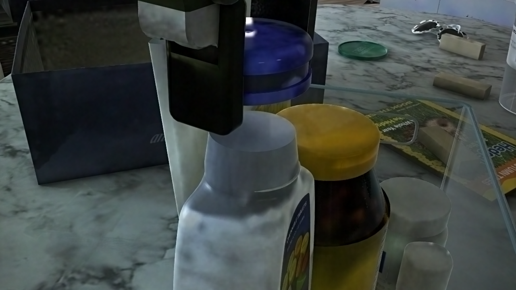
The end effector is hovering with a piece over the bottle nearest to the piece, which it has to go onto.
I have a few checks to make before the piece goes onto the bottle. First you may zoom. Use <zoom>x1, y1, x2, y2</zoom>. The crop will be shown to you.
<zoom>150, 0, 370, 220</zoom>
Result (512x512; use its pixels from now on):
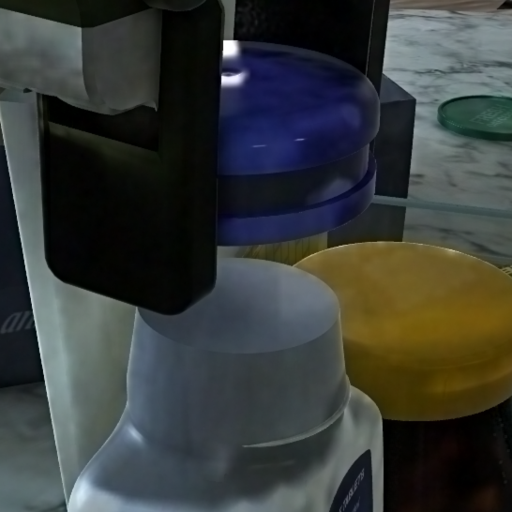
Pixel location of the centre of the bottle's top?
(238, 300)
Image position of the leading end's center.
(227, 185)
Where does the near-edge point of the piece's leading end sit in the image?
(225, 247)
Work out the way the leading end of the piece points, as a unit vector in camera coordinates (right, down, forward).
[-0.01, 0.87, 0.49]
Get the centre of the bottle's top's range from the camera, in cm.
16.9 cm
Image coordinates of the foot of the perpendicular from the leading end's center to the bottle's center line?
(240, 171)
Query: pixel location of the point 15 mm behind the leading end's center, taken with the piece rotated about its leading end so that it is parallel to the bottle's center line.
(228, 77)
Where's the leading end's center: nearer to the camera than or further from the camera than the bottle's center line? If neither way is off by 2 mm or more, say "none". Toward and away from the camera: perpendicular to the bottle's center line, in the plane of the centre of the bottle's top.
nearer
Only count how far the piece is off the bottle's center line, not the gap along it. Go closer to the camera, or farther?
Farther.
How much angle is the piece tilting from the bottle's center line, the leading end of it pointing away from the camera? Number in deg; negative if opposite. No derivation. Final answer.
-0.8
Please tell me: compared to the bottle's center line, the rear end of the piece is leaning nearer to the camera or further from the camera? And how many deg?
further, 0.8°
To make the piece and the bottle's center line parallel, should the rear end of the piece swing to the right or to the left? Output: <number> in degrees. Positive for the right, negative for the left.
0.5
